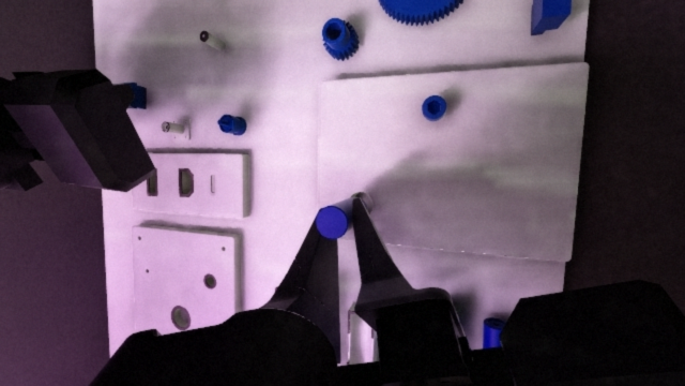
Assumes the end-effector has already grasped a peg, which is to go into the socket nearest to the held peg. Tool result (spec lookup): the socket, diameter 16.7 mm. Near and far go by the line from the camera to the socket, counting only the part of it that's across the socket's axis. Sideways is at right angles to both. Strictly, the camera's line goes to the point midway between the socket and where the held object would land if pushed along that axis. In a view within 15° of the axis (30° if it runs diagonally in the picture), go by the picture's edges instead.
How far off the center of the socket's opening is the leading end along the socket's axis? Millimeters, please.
Unclear at this size: about 0 to 20 mm. A closer look would help.
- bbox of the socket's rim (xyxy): [348, 192, 373, 217]
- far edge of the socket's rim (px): (349, 210)
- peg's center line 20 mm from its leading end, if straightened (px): (345, 213)
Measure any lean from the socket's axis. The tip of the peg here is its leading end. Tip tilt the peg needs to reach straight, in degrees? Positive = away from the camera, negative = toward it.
-2.0°
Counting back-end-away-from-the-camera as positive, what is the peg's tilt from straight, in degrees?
-2.0 degrees
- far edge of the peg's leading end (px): (344, 214)
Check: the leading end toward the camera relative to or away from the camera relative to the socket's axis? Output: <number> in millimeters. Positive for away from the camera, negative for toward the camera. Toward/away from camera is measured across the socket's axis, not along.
2.0
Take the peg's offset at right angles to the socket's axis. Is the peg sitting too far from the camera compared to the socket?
Yes
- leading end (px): (355, 209)
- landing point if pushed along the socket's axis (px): (358, 207)
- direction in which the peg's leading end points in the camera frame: [0.27, -0.08, 0.96]
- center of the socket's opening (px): (360, 204)
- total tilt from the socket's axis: 2.2 degrees
